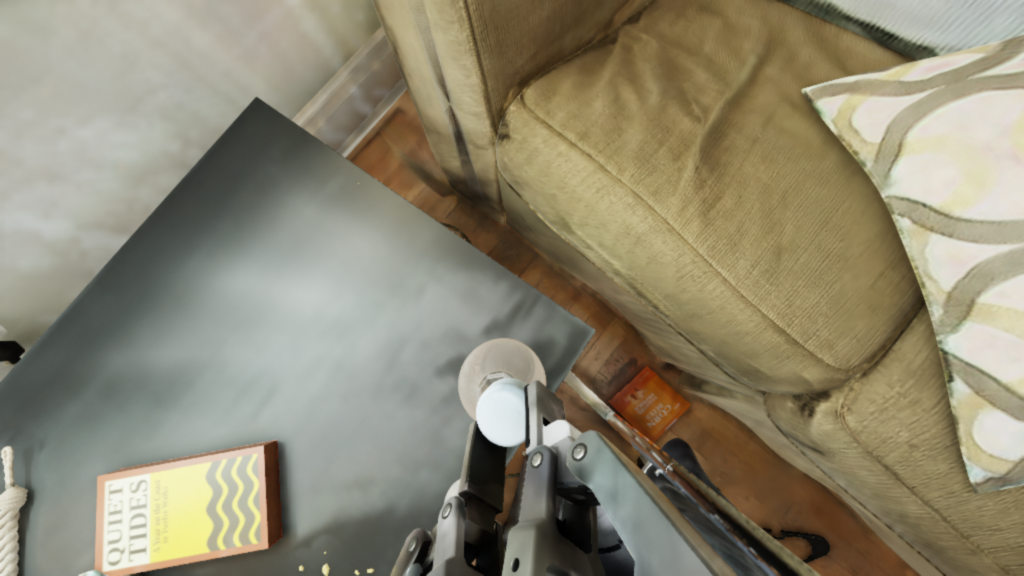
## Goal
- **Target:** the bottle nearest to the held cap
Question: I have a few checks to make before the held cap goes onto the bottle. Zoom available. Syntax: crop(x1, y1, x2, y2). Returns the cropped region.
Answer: crop(460, 350, 580, 470)
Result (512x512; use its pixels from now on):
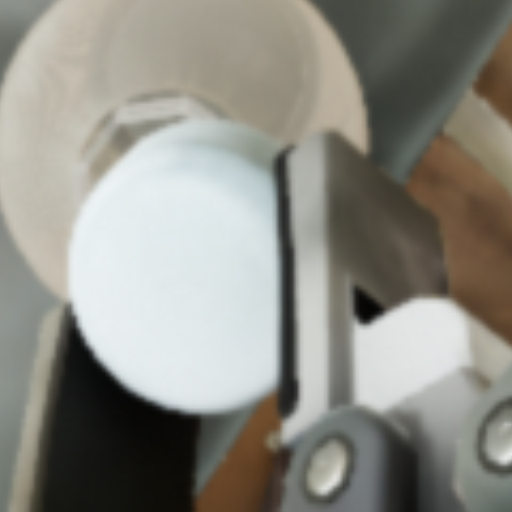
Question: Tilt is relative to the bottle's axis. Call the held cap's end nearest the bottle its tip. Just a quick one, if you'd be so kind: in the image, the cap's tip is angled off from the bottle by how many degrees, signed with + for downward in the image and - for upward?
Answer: -6°
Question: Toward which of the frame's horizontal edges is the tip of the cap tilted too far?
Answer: Toward the top edge
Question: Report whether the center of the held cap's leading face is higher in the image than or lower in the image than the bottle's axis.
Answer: lower
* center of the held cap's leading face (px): (214, 243)
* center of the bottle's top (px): (162, 199)
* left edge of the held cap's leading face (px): (94, 236)
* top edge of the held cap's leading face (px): (211, 117)
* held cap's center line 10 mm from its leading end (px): (197, 272)
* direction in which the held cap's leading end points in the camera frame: [0.18, 0.04, 0.98]
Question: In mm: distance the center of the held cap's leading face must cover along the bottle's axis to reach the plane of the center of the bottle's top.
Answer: Unclear when looking along the axis: roughly 0 to 16 mm. A side view would settle it.
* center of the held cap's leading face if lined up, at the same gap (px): (156, 216)
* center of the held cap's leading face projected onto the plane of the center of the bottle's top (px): (216, 224)
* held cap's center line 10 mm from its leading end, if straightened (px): (211, 262)
